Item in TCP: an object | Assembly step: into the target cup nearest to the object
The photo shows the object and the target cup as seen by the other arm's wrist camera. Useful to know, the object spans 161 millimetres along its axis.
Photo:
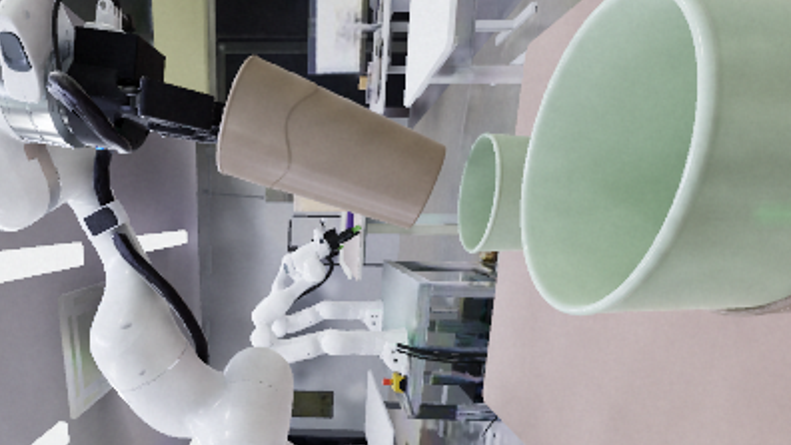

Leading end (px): [427, 189]
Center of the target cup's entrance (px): [475, 194]
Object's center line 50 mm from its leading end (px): [368, 166]
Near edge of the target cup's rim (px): [494, 195]
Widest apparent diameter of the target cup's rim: 114 px
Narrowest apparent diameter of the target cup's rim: 34 px
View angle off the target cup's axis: 72.8°
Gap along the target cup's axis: 37.1 mm
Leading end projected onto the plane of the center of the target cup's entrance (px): [475, 189]
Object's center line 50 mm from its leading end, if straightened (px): [363, 188]

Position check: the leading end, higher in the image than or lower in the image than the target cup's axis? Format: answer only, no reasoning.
Higher

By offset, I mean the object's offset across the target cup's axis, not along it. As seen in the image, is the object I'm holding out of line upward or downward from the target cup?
upward

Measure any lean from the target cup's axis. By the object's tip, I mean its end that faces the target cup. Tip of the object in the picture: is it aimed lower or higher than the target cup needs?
lower

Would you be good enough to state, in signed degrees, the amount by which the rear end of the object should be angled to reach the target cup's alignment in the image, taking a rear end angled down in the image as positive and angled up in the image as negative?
+19.3°

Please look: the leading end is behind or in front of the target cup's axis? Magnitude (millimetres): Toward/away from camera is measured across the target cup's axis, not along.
Unclear from this view: somewhere between 11.0 mm in front and 10.0 mm behind. I'd look again from closer, or from another side.
